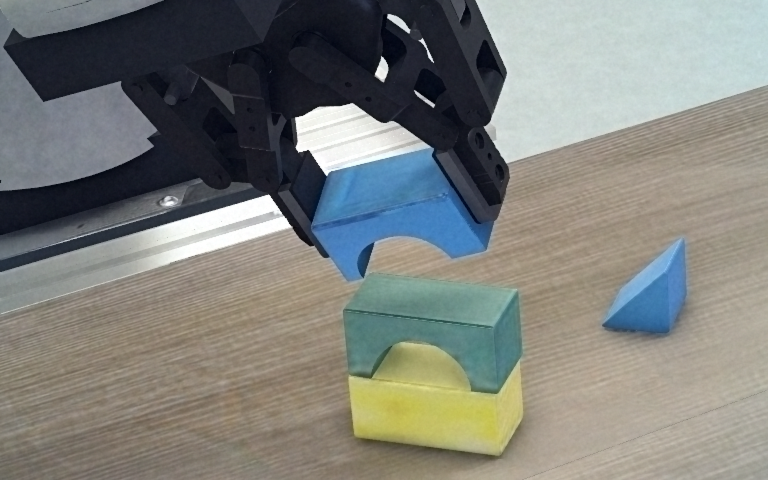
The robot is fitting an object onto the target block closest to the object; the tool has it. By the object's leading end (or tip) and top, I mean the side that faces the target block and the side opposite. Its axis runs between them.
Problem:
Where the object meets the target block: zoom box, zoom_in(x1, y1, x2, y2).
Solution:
zoom_in(280, 90, 630, 440)
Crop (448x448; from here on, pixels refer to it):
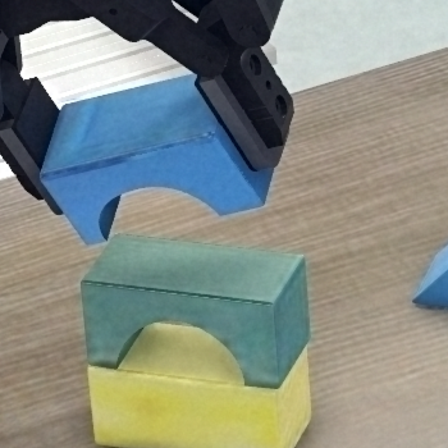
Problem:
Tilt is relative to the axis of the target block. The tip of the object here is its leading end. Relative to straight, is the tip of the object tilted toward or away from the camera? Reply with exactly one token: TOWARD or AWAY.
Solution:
AWAY
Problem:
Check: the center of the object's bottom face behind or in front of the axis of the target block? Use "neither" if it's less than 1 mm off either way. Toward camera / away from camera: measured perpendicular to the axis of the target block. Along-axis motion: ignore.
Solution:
neither
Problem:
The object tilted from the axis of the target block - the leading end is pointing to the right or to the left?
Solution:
Right
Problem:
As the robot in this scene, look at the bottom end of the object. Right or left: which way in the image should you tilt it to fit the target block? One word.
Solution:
left
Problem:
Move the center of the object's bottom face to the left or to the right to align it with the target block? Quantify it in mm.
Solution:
0 mm
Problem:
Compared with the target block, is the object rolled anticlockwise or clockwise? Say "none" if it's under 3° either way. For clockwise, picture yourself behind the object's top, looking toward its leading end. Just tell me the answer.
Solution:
none
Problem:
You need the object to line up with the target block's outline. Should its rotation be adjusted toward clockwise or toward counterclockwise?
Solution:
It should be adjusted toward clockwise.
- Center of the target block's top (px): (192, 267)
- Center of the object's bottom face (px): (185, 189)
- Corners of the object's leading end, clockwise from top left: (109, 172), (285, 131), (265, 207), (86, 246)
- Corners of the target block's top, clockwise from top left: (113, 230), (306, 252), (274, 305), (78, 281)
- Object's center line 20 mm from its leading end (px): (152, 143)
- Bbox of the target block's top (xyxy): [78, 230, 306, 305]
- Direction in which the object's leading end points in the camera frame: [0.49, 0.66, 0.57]
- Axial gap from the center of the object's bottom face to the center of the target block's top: 27 mm
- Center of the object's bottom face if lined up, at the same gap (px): (186, 188)
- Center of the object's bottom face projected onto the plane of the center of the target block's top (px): (191, 267)
